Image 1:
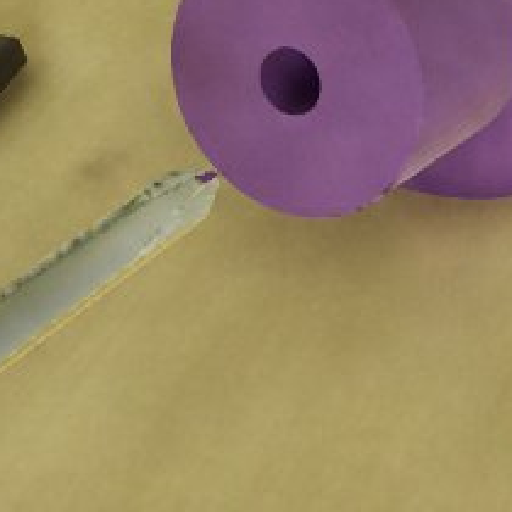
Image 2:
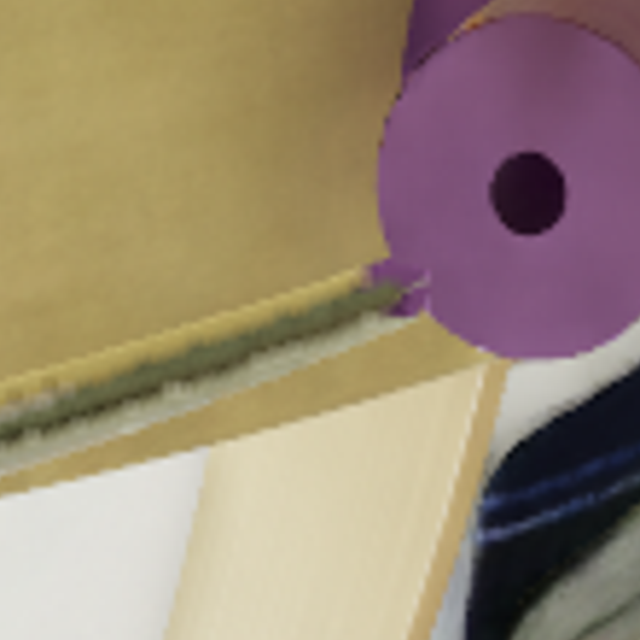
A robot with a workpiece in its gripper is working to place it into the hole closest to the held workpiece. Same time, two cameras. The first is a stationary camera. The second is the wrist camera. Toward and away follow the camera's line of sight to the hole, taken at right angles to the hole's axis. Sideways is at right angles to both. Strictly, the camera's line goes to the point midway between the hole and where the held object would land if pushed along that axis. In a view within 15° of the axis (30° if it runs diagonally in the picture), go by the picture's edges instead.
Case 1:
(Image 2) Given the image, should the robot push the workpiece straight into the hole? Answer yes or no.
No. Tilt the workpiece's rear end 13 deg right and 5 deg down in the image, pivoting on its leading end. Move the workpiece 4.2 mm right and 3.4 mm up in the image. Then push it straight in.
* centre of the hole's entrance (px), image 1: [290, 81]
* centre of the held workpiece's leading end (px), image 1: [211, 177]
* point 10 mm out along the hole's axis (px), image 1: [240, 105]
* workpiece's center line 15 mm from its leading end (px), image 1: [108, 251]
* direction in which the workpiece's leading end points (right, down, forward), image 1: [0.49, -0.43, 0.76]
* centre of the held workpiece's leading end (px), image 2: [421, 281]
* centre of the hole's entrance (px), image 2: [528, 194]
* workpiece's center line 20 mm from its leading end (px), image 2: [302, 327]
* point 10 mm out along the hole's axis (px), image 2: [501, 227]
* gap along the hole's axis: 19.5 mm
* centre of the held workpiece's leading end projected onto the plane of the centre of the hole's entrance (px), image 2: [482, 212]
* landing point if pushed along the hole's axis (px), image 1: [310, 123]
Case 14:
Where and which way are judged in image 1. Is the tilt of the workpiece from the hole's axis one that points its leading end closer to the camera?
yes
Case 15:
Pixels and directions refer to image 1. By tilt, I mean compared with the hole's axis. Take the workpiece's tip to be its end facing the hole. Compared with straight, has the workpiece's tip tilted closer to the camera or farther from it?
Closer to the camera.
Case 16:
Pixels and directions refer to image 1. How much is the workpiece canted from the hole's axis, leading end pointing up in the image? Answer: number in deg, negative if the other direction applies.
6
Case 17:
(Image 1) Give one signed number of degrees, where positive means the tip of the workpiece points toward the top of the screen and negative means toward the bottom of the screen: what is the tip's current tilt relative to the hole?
6
